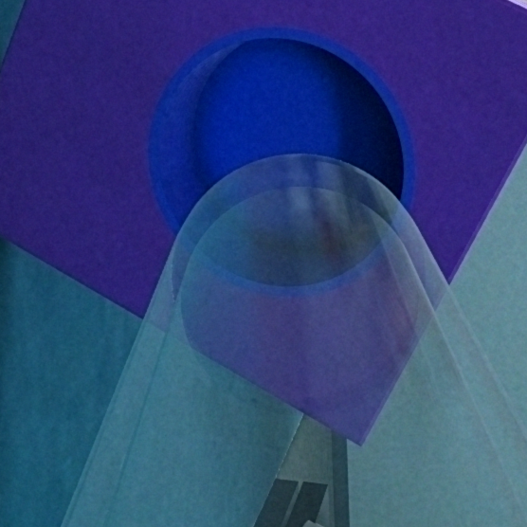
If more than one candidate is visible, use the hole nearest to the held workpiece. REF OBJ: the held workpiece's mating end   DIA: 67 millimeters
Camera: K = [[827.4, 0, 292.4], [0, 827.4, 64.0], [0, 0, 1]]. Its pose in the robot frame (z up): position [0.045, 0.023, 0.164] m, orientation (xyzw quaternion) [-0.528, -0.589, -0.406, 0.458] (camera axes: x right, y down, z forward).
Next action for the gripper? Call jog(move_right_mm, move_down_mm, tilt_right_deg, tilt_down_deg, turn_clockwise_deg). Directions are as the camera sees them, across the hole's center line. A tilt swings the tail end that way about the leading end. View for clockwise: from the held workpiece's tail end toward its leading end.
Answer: jog(-8.3, -27.5, -15, 2, 0)
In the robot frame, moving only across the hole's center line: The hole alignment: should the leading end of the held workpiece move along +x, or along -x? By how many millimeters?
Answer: -x, 27 mm
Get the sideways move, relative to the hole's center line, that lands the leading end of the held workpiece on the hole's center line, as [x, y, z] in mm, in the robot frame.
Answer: [-26.9, -6.9, -7.2]
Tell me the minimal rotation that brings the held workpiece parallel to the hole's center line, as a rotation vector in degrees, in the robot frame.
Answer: [15, 4, 1]
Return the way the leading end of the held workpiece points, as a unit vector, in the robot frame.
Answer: [-0.22, 0.94, -0.26]
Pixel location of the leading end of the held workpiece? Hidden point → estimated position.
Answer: (298, 277)
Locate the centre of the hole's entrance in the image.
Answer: (276, 164)
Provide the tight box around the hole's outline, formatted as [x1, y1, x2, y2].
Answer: [158, 38, 403, 286]
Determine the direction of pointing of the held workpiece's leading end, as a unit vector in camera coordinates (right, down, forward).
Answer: [-0.01, -0.11, 0.99]
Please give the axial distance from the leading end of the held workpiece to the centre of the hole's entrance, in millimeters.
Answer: 9 mm
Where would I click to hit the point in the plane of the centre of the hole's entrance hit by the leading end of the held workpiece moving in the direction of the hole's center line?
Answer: (306, 265)
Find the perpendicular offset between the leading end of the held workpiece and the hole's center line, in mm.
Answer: 29 mm
